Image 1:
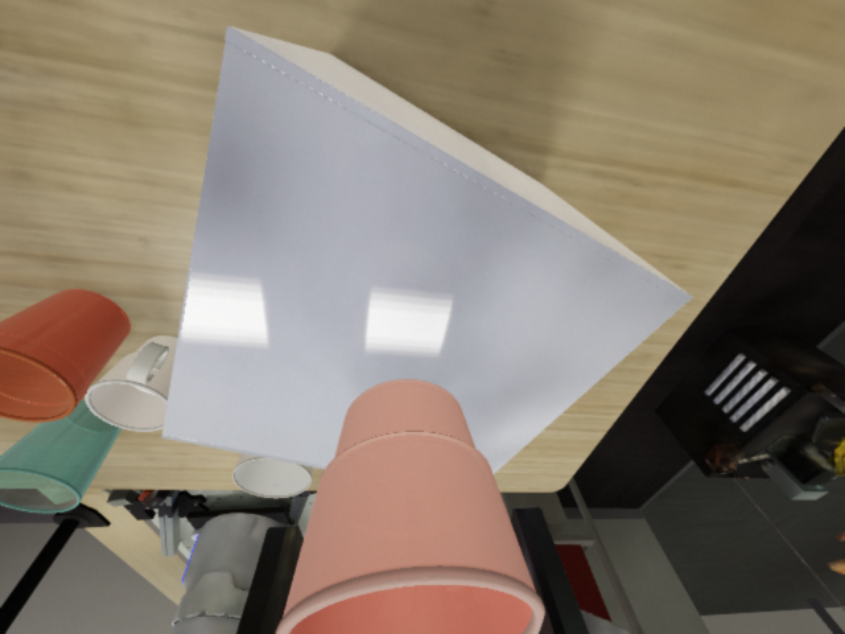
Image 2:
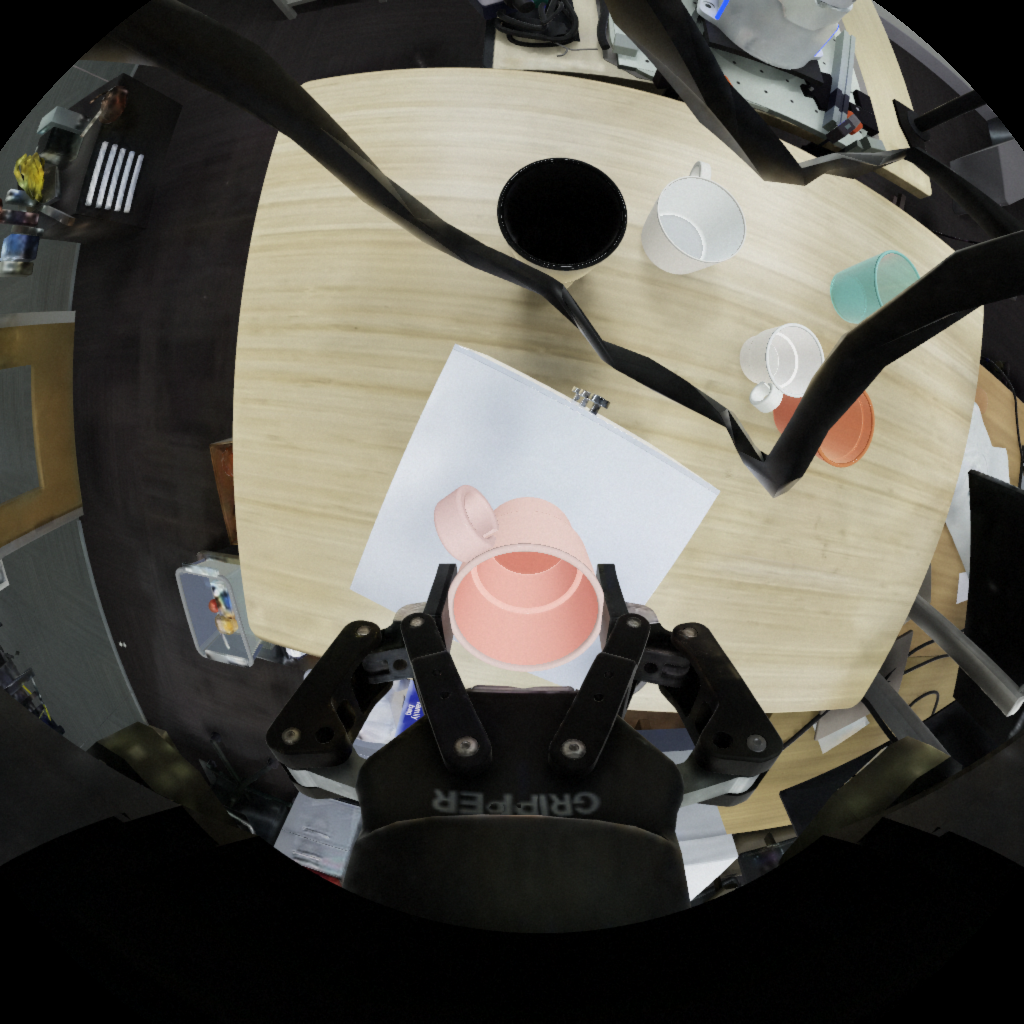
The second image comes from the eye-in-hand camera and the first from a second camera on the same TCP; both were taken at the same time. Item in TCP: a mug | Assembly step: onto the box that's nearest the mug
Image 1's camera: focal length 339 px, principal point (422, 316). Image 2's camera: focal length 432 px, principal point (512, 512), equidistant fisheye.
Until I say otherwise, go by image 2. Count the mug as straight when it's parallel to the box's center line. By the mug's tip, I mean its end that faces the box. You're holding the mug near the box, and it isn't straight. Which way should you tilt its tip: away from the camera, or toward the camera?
away

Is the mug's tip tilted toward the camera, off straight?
Yes.

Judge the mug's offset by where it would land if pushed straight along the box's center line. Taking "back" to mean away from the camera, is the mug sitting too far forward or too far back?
too far forward

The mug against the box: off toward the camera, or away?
toward the camera

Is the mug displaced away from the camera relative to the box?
No
